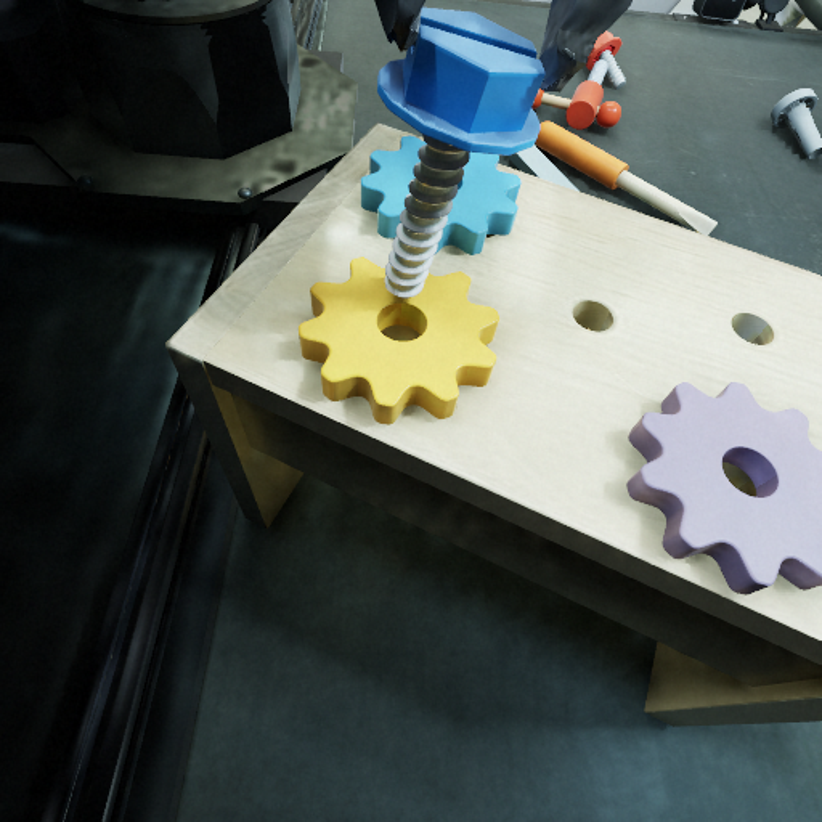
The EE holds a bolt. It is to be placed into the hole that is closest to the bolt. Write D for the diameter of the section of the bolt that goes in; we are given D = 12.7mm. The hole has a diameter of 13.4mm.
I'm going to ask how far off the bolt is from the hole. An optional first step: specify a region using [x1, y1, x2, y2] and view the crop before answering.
[240, 60, 550, 370]
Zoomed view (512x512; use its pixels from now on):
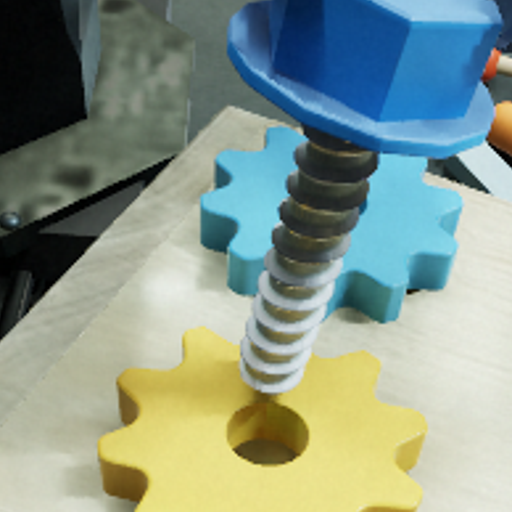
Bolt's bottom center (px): [267, 374]
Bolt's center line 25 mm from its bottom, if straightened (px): [279, 243]
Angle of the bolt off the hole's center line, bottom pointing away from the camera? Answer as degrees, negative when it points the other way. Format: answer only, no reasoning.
-5
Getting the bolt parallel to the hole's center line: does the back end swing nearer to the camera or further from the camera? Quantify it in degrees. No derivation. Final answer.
Nearer, 5°
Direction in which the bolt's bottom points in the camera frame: [-0.26, 0.58, 0.77]
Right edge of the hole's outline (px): [309, 437]
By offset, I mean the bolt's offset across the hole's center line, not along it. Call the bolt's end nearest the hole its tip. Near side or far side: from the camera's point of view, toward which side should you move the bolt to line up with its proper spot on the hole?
Near side
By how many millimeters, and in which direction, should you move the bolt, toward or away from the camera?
8.9 mm toward the camera
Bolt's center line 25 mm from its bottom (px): [310, 239]
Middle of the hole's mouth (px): [267, 433]
